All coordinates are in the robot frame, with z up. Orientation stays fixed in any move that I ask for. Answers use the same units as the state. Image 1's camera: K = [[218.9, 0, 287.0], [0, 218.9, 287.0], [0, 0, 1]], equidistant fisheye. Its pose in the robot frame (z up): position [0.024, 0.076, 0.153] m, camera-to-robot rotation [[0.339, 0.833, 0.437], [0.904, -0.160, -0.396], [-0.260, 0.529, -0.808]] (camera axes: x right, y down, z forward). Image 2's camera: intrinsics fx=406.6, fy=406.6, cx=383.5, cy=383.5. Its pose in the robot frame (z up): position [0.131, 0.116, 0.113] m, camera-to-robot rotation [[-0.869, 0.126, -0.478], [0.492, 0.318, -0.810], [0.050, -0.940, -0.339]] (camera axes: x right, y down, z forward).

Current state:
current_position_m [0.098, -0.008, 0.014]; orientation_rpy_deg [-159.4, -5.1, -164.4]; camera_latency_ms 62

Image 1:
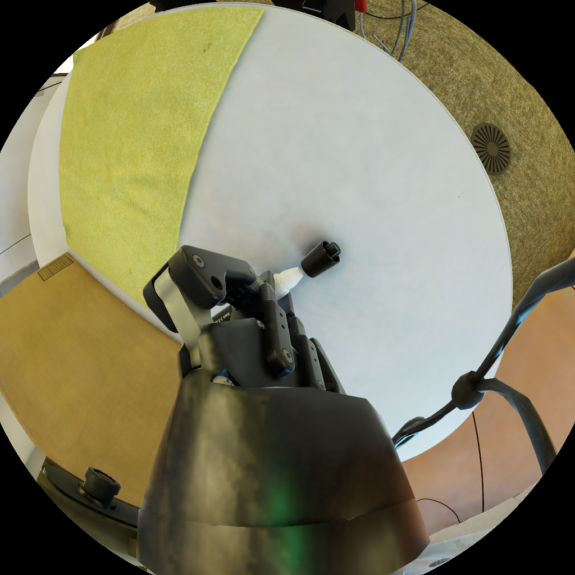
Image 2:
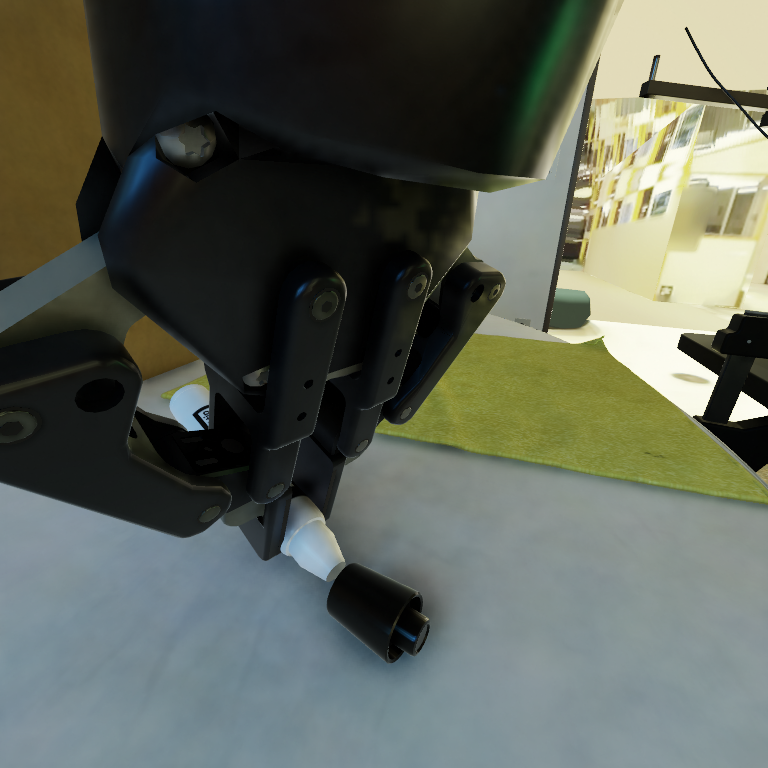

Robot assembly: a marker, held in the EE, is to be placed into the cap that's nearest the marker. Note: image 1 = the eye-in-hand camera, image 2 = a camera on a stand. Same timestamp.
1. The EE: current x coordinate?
0.098
